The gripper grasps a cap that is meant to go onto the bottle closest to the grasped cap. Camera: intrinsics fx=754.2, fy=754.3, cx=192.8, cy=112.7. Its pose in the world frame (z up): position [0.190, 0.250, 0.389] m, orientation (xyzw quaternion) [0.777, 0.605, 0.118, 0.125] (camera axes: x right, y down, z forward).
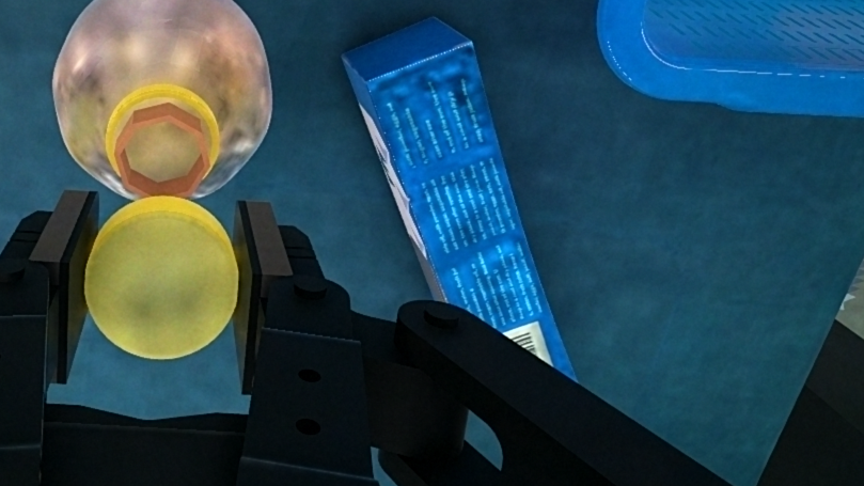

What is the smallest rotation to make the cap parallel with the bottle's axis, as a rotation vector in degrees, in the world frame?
[3, 13, 0]

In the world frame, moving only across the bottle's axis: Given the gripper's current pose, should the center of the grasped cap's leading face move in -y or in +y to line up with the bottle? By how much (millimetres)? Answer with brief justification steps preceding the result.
Move right ≈ -0.4 mm, along [0.27, 0.96, 0.00]
Move away from the camera ≈ -7.2 mm, along [0.96, -0.27, 0.00]
y: -0.4 × 0.96 + -7.2 × -0.27 = 1.6 mm
Answer: +y, 1.6 mm

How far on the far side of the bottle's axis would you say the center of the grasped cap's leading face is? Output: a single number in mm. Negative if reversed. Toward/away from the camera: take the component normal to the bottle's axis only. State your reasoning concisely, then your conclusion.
Leading end at (162, 264), bottle at (162, 160)
Gap along the axis ≈ 37.2 mm
Pushed straight on, it lands at (163, 186)
Its miss has a component of 26.2 px away from the camera
Scale that way ≈ 3.66 px/mm
Offset = 26.2 / 3.66 = 7.2 mm
Answer: 7.2

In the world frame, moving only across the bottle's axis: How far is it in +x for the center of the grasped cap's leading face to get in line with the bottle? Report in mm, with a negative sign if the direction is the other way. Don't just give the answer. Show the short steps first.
Move right ≈ -0.4 mm, along [0.27, 0.96, 0.00]
Move away from the camera ≈ -7.2 mm, along [0.96, -0.27, 0.00]
x: -0.4 × 0.27 + -7.2 × 0.96 = -7.0 mm
Answer: -7.0

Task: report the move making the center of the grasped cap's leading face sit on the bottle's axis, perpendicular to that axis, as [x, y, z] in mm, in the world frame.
[-7.0, 1.5, 0.0]

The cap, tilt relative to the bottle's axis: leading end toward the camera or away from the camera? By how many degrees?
Away, 13°

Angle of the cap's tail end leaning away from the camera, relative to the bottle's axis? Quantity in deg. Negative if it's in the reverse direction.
-13
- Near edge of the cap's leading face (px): (163, 194)
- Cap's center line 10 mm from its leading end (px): (162, 280)
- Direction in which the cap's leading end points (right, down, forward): [-0.03, -0.11, 0.99]
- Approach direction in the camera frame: [-0.03, -0.34, 0.94]
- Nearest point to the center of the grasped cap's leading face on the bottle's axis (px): (161, 233)
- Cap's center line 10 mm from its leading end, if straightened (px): (162, 291)
